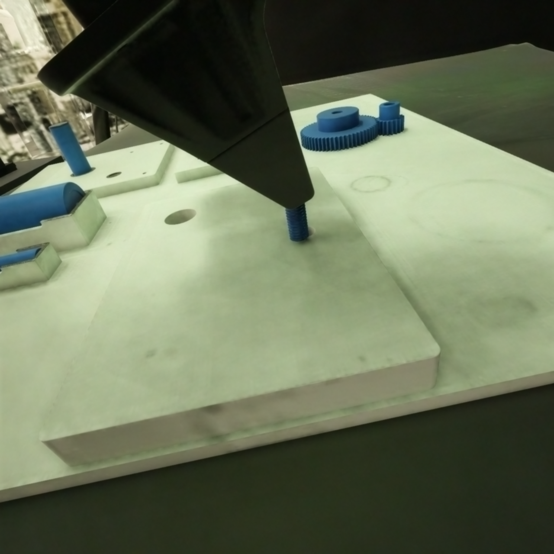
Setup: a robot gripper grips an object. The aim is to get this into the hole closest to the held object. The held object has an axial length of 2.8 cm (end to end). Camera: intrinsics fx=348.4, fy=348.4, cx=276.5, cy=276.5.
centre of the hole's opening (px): (304, 231)
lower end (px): (299, 236)
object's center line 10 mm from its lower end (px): (296, 214)
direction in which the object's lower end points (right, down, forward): [0.16, 0.80, 0.58]
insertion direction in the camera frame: [0.18, 0.79, 0.58]
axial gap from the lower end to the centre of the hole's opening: 2 mm
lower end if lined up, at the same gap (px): (304, 228)
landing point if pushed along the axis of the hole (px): (299, 239)
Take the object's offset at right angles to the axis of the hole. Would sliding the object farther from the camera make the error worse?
No
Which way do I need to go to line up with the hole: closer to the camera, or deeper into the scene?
Deeper into the scene.
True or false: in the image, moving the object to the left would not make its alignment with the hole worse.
False
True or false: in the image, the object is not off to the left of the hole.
False
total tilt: 1°
